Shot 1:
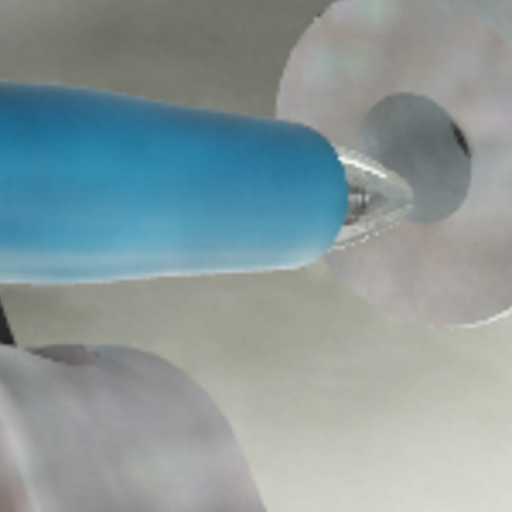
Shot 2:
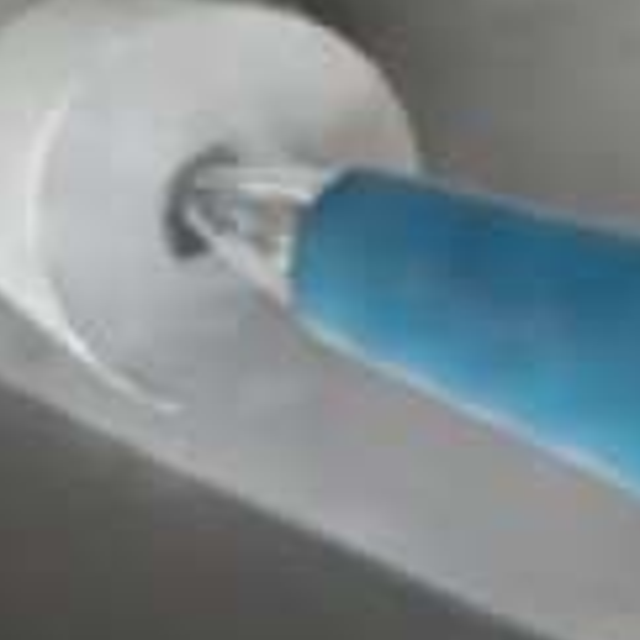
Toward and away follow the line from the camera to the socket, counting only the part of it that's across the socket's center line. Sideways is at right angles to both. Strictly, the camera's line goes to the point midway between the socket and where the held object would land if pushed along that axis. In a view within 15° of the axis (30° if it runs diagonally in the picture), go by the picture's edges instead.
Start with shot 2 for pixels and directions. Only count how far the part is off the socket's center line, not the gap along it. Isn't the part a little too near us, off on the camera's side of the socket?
Yes
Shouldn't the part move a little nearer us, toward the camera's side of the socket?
No
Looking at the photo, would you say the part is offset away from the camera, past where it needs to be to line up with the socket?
No
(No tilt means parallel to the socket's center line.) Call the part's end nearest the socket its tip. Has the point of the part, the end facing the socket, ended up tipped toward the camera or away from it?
Toward the camera
